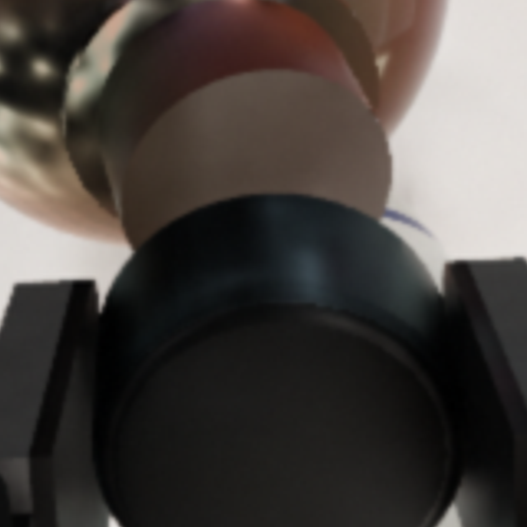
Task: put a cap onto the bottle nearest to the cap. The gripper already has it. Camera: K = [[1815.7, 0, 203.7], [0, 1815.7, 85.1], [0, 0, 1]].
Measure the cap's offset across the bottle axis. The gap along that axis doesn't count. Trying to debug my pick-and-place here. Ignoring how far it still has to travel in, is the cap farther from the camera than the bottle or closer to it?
Farther

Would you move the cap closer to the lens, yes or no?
Yes

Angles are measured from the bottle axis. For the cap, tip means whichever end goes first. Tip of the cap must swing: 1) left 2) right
1

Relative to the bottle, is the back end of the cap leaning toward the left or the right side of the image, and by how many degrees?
Toward the left side, 9 degrees

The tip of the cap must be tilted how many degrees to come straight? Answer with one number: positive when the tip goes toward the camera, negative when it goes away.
+8°

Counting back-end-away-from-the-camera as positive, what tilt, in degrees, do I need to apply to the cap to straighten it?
8 degrees
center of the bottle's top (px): [257, 192]
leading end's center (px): [272, 344]
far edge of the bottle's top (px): [297, 294]
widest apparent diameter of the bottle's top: 279 px
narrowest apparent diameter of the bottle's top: 226 px
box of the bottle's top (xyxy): [120, 68, 392, 306]
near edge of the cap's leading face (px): [217, 199]
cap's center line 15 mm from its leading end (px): [280, 450]
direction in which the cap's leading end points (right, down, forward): [-0.01, -0.43, 0.90]
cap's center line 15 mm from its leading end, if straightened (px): [315, 459]
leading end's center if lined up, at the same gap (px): [284, 256]
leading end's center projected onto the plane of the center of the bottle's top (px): [246, 277]
